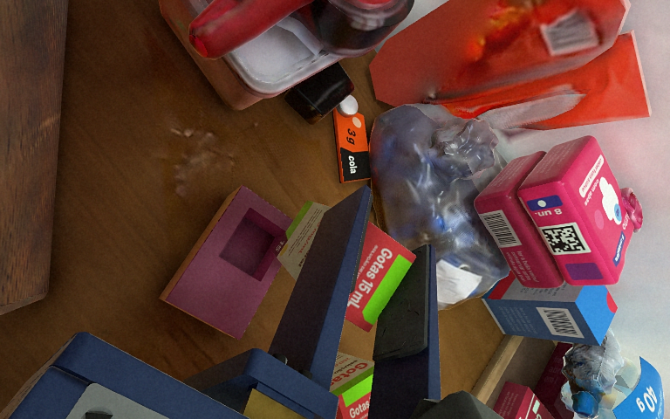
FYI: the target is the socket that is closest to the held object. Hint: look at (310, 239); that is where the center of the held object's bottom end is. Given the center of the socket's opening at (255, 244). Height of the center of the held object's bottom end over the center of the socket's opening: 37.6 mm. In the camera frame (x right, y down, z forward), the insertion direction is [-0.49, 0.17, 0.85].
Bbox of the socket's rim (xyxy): [218, 206, 288, 282]
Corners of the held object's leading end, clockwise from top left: (307, 199), (347, 228), (313, 278), (271, 252)
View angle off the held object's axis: 18 degrees
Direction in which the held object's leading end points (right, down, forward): [-0.32, -0.10, 0.94]
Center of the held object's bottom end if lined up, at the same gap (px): (274, 238)
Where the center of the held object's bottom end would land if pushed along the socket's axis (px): (287, 245)
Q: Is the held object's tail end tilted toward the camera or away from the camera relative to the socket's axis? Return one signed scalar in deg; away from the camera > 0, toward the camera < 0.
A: -14
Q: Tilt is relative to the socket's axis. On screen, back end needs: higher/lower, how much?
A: Higher, 13°
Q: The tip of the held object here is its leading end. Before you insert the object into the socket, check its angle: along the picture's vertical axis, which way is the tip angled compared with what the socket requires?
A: Up
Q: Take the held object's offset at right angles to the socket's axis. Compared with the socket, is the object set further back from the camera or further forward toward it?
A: Further back
